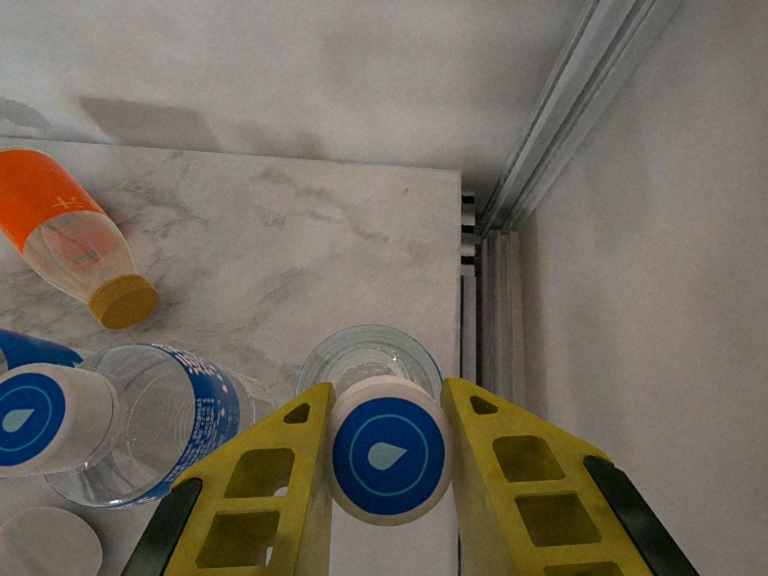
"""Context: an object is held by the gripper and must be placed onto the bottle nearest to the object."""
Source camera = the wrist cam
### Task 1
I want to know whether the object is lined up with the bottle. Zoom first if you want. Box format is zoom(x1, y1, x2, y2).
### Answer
zoom(190, 246, 520, 576)
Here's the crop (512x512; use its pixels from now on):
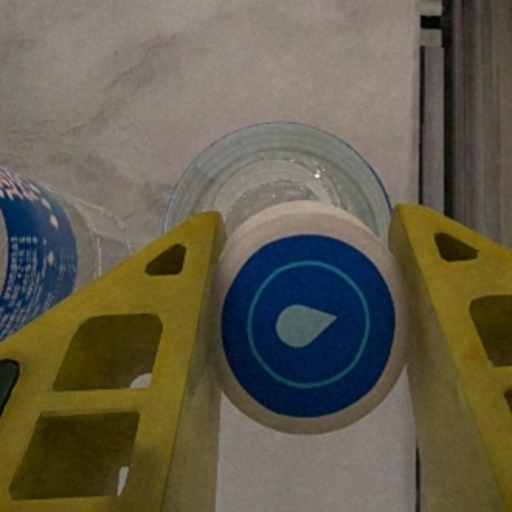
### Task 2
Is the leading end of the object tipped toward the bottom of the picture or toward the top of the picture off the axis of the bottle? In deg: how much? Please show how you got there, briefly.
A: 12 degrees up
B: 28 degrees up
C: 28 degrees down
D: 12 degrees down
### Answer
Leading end at (303, 296)
10 mm back along its center line: (306, 313)
If it were straight, that would be at (303, 298)
The difference has a component of 15.3 px toward the bottom of the picture
At about 7.25 px/mm, that's 15.3 / 7.25 = 2.1 mm
Its top leans asin(2.1 / 10) = 12° that way, so its leading end points toward the top of the picture
Answer: A
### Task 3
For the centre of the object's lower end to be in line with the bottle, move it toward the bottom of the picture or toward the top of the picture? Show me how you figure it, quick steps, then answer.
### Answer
Leading end at (303, 296), bottle at (273, 219)
Gap along the axis ≈ 9.3 mm
Pushed straight on, it lands at (302, 295)
Its miss has a component of 75.3 px toward the bottom of the picture
Scale that way ≈ 5.75 px/mm
Offset = 75.3 / 5.75 = 13.1 mm
Answer: Up
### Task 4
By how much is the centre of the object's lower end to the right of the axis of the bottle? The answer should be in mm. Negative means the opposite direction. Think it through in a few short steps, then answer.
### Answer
Leading end at (303, 296), bottle at (273, 219)
Gap along the axis ≈ 9.3 mm
Pushed straight on, it lands at (302, 295)
Its miss has a component of 29.5 px to the right
Scale that way ≈ 5.48 px/mm
Offset = 29.5 / 5.48 = 5.4 mm
Answer: +5.4
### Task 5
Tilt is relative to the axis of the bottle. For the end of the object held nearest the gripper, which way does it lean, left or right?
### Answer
right
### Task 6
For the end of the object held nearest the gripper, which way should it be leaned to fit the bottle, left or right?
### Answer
left
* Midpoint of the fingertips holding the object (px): (299, 222)
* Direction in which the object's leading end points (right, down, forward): [-0.05, 0.13, 0.99]
